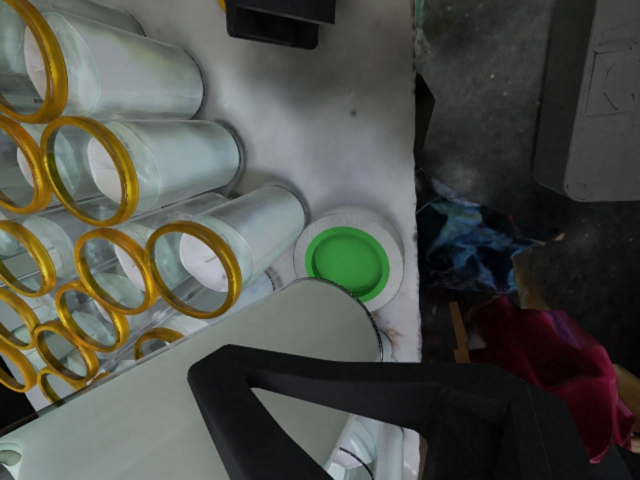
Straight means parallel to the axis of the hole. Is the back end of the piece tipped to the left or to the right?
left
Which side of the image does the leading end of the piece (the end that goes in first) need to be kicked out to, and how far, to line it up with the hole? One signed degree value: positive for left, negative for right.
15°
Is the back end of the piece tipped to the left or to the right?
left
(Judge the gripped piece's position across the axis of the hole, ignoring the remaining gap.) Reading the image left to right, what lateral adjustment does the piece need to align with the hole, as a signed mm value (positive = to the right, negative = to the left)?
-4.1 mm
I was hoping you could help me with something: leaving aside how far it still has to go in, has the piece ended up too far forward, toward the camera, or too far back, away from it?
forward
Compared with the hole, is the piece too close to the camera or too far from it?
Too close
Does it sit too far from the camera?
No.
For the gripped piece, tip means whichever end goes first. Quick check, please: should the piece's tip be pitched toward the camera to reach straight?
Yes
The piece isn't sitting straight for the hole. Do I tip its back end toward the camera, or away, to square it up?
Away
